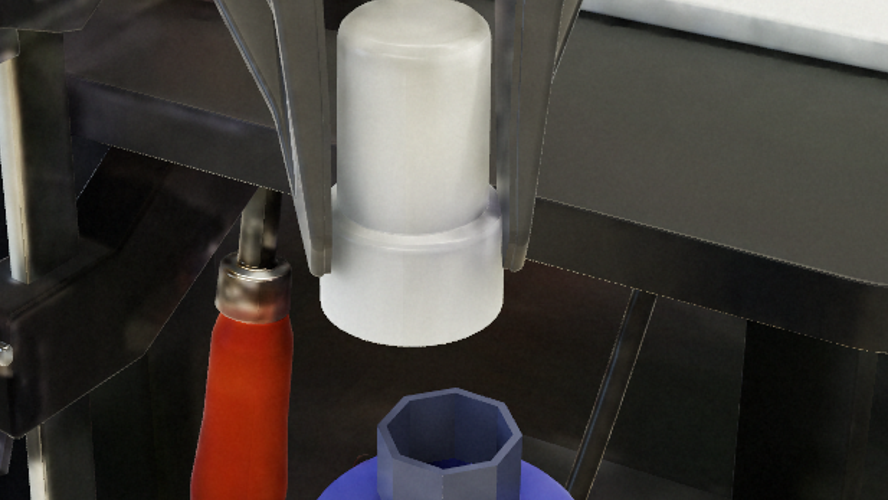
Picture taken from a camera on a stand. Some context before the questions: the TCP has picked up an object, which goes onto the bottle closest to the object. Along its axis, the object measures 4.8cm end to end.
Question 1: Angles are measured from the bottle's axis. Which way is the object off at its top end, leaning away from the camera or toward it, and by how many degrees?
Away from the camera, 3.8°

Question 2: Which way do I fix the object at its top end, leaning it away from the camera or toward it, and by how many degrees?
Toward the camera, 3.8°

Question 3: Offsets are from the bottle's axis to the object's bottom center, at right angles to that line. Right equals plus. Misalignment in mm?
-6.3 mm

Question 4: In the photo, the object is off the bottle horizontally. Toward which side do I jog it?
The right side
